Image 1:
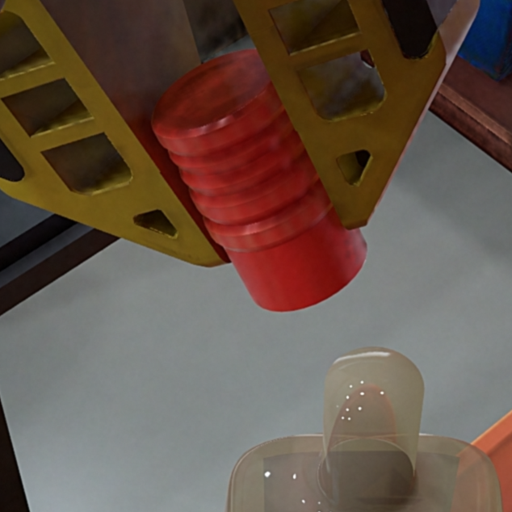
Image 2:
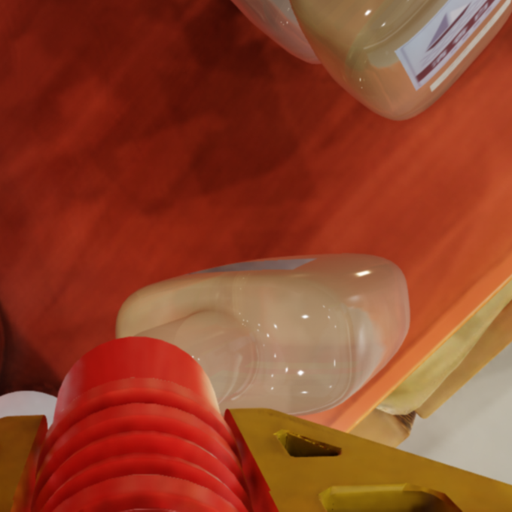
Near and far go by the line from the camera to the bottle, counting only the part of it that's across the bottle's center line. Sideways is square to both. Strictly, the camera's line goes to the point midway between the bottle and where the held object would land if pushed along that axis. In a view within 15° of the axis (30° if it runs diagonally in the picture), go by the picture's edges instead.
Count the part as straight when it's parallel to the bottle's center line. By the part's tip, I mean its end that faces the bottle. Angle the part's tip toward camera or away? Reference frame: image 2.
toward
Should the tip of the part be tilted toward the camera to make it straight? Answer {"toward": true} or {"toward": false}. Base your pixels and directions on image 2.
{"toward": true}
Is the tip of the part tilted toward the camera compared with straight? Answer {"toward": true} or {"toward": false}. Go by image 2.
{"toward": false}
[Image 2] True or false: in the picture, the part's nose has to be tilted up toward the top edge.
False
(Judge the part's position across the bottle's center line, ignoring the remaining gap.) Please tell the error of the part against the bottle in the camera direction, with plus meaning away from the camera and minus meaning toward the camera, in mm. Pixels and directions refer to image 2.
-12.6 mm
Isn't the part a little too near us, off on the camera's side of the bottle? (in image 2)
Yes
